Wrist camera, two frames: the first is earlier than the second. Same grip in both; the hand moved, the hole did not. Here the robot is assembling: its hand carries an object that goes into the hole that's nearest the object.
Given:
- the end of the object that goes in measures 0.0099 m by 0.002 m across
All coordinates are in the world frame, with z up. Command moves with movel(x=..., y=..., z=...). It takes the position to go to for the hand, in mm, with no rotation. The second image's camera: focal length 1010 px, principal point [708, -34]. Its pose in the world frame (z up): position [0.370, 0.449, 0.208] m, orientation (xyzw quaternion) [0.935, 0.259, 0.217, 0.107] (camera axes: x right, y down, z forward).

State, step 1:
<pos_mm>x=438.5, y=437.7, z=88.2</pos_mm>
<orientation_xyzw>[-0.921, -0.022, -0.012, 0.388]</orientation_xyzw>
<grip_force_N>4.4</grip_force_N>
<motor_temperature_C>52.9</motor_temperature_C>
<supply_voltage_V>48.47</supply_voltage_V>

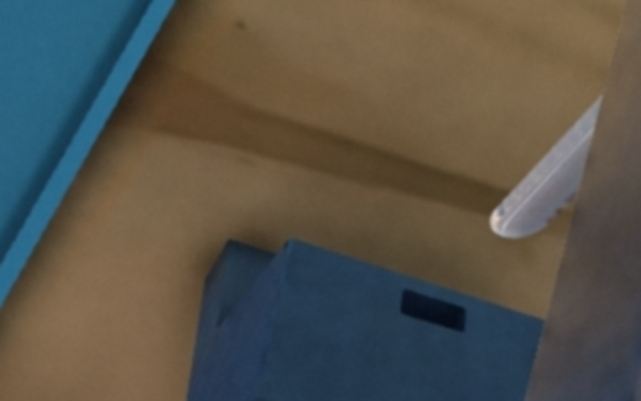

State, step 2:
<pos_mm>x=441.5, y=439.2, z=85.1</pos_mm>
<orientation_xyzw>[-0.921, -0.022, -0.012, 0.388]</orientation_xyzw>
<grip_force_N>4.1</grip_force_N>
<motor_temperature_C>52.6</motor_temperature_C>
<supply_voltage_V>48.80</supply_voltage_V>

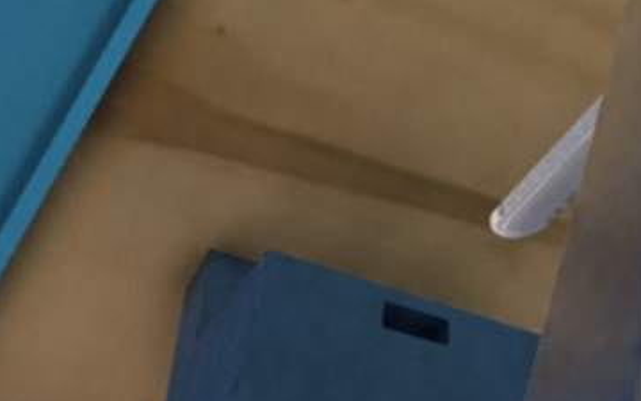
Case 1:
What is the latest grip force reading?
4.1 N

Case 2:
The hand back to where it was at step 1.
movel(x=438.5, y=437.7, z=88.2)
